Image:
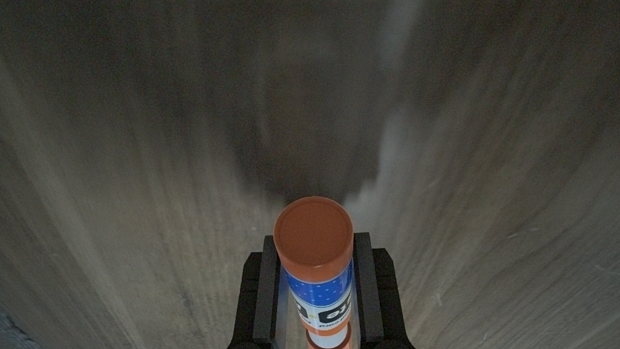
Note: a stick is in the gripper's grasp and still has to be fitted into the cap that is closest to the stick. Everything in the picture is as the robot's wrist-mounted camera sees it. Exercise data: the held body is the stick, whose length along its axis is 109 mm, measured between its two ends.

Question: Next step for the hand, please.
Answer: Tilt the stick's tail end 10° further from the camera, pivoting on its leading end. Move the stick 1.8 mm further from the camera. Then guide it straight in.

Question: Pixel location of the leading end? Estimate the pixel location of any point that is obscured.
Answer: (327, 327)

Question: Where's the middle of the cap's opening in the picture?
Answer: (328, 329)

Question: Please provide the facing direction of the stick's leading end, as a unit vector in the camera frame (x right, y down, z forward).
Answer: [0.08, 0.59, 0.80]

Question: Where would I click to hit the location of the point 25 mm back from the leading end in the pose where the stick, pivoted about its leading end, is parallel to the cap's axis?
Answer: (325, 304)

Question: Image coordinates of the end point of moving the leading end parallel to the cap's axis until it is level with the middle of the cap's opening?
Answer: (328, 333)
